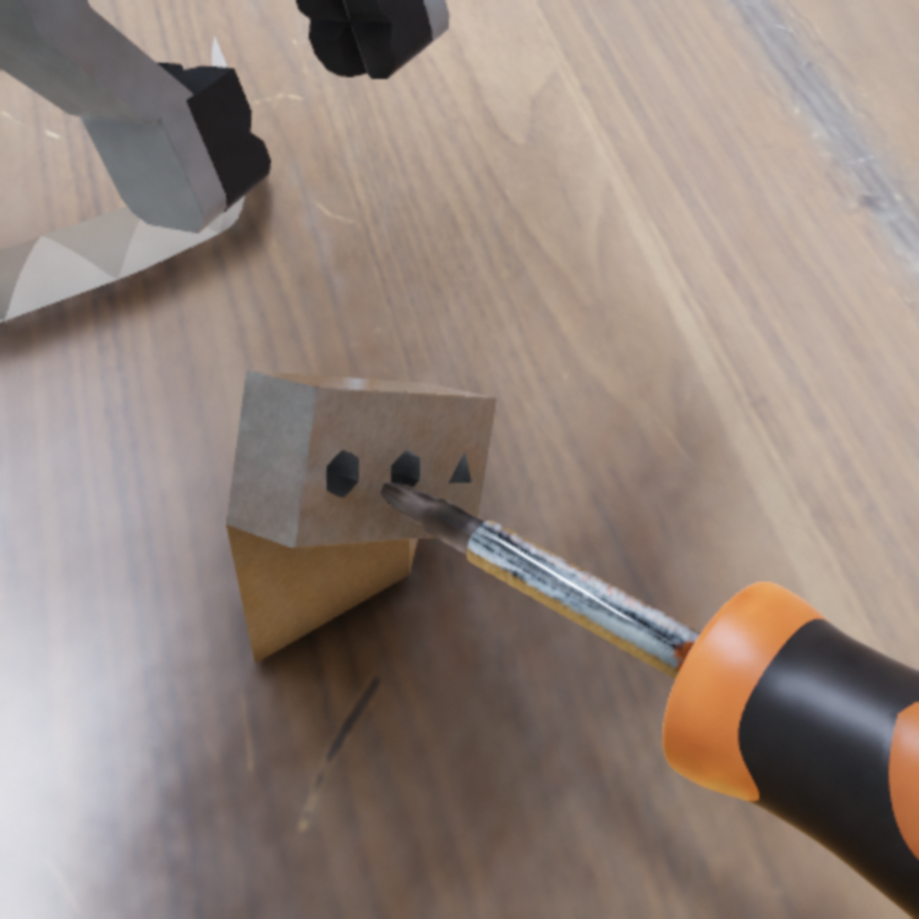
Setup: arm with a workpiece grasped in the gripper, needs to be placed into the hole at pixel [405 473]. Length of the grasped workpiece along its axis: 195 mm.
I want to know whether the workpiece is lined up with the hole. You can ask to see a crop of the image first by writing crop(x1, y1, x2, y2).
crop(250, 390, 560, 700)
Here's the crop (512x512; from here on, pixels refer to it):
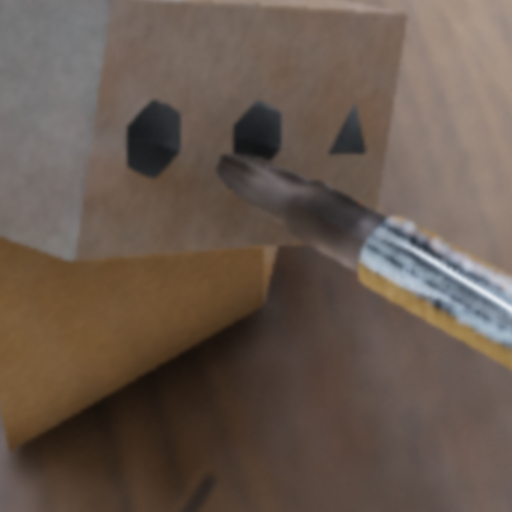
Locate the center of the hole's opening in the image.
[257, 137]
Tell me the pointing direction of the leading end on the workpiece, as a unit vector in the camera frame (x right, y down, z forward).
[-0.73, -0.37, 0.57]
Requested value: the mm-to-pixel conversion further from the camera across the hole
5.5
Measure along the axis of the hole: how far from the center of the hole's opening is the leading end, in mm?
4.3 mm
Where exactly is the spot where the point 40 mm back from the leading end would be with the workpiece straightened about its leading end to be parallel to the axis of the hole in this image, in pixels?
[507, 245]
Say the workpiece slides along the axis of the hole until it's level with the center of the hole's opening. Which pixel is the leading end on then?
[196, 153]
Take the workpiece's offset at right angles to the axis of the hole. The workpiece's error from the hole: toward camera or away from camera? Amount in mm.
Toward camera, 9.5 mm.
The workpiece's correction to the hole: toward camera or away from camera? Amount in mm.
Away from camera, 9.5 mm.
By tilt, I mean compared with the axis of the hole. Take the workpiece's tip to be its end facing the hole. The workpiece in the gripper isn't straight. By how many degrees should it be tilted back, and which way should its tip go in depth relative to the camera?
4°, tip away from the camera
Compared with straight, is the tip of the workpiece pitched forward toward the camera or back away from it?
The tip is pitched forward toward the camera.
